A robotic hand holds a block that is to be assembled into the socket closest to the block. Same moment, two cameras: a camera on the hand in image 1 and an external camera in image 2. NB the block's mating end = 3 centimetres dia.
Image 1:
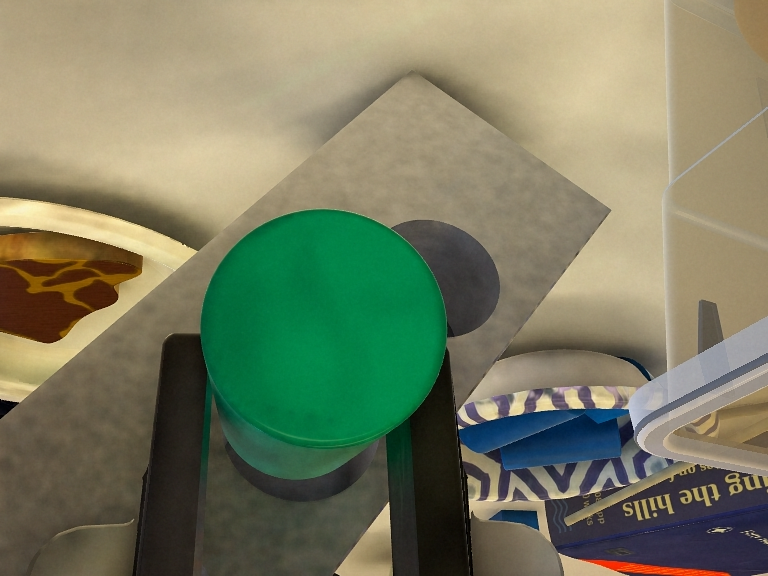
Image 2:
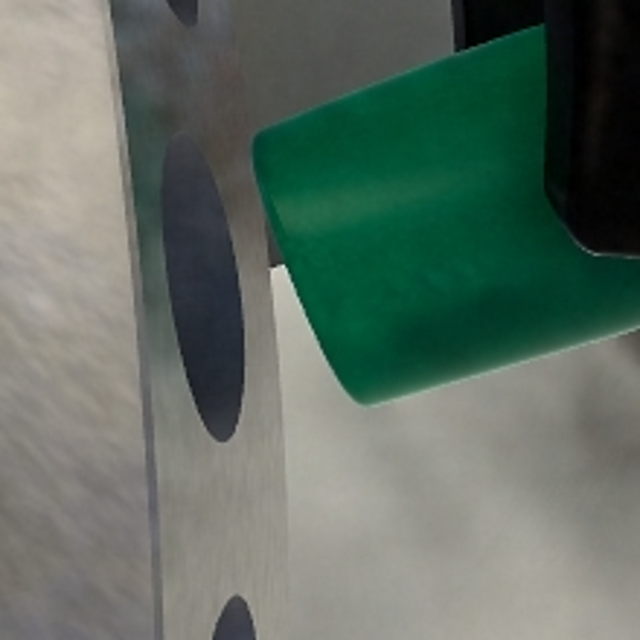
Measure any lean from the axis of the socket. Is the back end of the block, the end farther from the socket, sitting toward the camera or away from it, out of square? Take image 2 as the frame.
Toward the camera
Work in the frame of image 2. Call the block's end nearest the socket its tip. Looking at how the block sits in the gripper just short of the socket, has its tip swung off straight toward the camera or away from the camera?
Its tip has swung 4° away from the camera.
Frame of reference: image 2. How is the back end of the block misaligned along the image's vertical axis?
Tilted up
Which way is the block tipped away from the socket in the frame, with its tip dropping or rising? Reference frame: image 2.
dropping
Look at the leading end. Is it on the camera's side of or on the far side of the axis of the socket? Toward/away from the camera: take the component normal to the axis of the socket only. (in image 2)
Far side
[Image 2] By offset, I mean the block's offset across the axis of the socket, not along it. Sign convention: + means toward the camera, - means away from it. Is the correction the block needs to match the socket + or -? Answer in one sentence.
The correction is +.
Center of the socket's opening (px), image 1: (302, 422)
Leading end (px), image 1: (297, 399)
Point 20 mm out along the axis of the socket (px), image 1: (316, 381)
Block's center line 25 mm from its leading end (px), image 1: (306, 376)
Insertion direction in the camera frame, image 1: [-0.21, 0.51, 0.84]
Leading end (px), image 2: (312, 269)
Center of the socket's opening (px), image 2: (210, 286)
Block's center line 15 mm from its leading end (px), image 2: (448, 220)
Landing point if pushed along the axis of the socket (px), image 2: (214, 280)
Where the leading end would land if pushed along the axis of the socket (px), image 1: (291, 419)
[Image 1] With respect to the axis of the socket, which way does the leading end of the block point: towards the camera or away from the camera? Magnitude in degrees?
15° away
